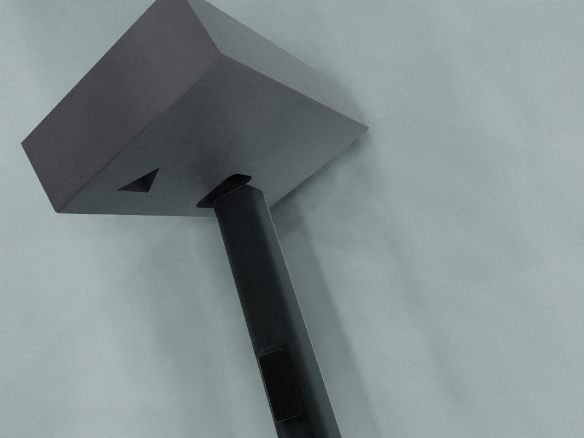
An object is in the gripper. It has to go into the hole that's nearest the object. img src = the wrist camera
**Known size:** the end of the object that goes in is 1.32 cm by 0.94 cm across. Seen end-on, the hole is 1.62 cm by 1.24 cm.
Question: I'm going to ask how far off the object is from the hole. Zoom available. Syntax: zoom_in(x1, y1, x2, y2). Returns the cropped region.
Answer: zoom_in(100, 100, 400, 400)
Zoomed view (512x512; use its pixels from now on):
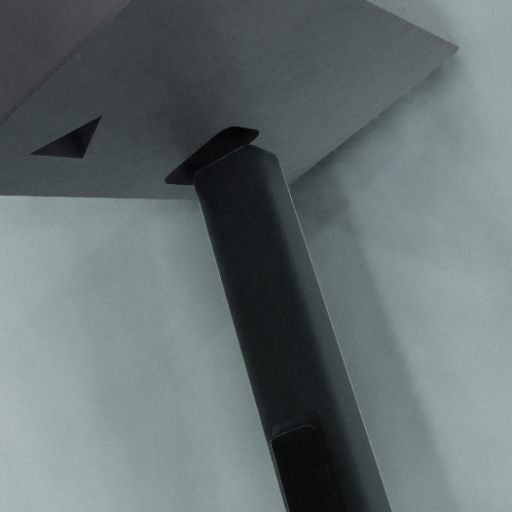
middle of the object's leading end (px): (233, 161)
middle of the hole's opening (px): (212, 156)
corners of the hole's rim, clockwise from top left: (157, 183), (227, 124), (265, 130), (198, 185)
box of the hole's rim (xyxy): [157, 124, 265, 185]
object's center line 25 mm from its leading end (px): (275, 301)
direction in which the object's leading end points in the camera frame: [-0.30, -0.88, 0.36]
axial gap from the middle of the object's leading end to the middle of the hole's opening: 4 mm
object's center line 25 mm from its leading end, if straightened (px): (310, 289)
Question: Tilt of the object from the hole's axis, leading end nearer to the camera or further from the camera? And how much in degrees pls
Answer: further, 6 degrees
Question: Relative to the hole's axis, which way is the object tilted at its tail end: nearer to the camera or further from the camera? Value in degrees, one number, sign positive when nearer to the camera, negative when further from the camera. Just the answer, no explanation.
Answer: 6
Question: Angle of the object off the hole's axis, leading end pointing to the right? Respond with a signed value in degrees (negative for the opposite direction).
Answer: 13
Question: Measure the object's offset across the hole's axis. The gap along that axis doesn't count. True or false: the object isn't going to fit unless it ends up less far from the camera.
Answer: False
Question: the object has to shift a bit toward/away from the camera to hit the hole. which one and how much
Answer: away, 3 mm
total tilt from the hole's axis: 15 degrees
